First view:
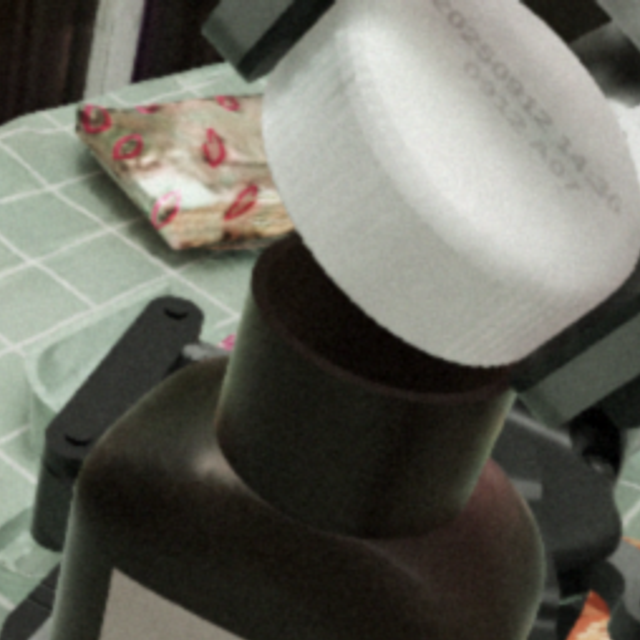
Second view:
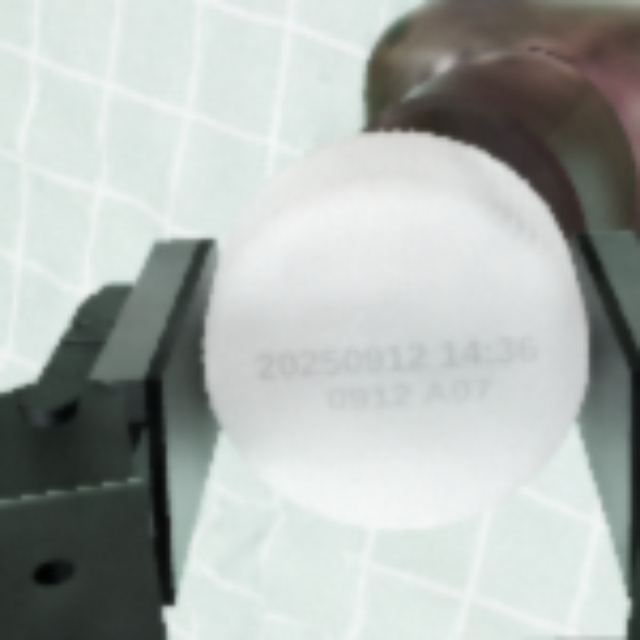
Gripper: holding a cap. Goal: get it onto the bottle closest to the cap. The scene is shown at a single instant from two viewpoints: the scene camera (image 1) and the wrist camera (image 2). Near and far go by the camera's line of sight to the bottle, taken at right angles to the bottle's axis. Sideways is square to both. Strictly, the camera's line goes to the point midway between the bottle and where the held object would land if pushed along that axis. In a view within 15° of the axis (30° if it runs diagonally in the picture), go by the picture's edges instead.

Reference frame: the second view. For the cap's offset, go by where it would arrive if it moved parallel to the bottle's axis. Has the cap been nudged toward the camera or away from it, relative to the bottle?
Away from it
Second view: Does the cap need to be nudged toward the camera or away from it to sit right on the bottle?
Toward it
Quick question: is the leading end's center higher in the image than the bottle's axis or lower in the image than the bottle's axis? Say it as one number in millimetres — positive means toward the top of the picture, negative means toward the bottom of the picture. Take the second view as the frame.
-1.4
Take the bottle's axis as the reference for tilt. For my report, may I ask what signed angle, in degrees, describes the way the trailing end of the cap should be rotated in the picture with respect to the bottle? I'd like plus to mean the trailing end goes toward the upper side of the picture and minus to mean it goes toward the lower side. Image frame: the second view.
+21°
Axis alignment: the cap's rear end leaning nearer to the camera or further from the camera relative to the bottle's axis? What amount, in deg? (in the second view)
nearer, 17°
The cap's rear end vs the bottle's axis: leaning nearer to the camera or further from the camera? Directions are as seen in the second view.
nearer
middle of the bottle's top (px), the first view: [394, 309]
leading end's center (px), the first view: [418, 200]
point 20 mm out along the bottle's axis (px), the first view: [444, 161]
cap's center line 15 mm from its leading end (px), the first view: [510, 120]
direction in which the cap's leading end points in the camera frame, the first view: [-0.64, 0.43, 0.64]
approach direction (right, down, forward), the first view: [-0.29, 0.74, 0.61]
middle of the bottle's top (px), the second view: [455, 227]
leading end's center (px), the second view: [394, 297]
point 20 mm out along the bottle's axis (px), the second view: [383, 291]
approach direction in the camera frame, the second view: [0.47, -0.19, 0.86]
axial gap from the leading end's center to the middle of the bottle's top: 15.8 mm
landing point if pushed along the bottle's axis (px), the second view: [450, 246]
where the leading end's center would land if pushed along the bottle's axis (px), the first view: [379, 316]
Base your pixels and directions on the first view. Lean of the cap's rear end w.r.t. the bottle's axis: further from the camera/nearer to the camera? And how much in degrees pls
nearer, 11°
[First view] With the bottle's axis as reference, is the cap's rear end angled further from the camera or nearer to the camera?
nearer
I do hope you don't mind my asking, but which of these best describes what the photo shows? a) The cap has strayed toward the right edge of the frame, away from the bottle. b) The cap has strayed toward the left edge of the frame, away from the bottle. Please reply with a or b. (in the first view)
b
